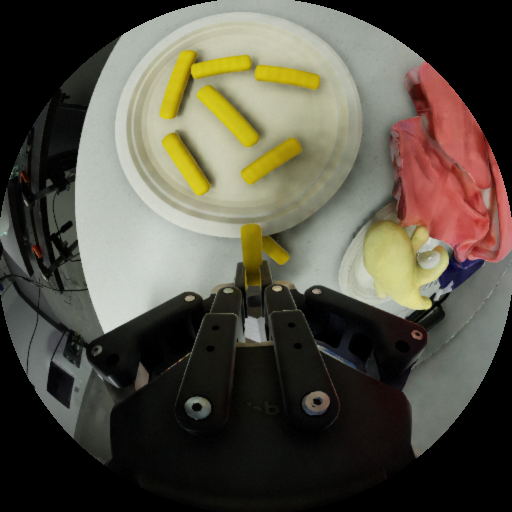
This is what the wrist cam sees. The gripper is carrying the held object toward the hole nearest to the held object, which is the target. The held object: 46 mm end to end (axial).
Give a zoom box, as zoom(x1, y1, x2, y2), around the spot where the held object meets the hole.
zoom(200, 230, 300, 330)
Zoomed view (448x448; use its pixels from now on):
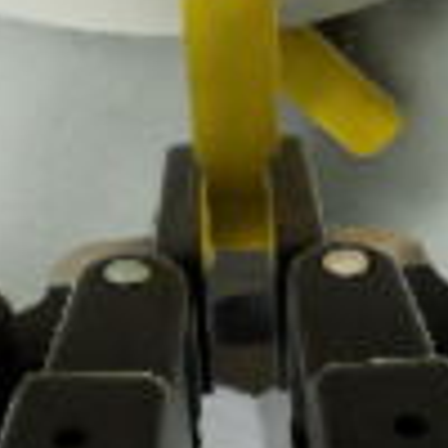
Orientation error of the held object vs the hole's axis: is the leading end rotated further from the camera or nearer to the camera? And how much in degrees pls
1 deg further
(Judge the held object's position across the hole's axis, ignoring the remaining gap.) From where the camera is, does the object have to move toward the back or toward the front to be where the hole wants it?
front
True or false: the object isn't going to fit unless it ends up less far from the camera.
True
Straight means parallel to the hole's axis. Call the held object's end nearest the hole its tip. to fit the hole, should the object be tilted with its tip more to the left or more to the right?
right
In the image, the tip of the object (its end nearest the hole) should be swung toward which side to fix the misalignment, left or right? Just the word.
right
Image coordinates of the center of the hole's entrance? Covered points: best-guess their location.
[249, 318]
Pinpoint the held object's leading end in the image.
[242, 238]
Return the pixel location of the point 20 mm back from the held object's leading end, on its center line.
[236, 139]
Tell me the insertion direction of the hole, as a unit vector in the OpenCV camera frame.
[0.10, 0.82, 0.57]
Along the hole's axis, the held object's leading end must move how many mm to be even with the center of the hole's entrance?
12.1 mm
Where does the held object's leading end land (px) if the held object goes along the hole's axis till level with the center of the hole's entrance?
[249, 289]
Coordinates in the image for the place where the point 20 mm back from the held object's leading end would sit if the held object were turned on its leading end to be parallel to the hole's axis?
[227, 139]
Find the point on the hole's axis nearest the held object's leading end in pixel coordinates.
[241, 267]
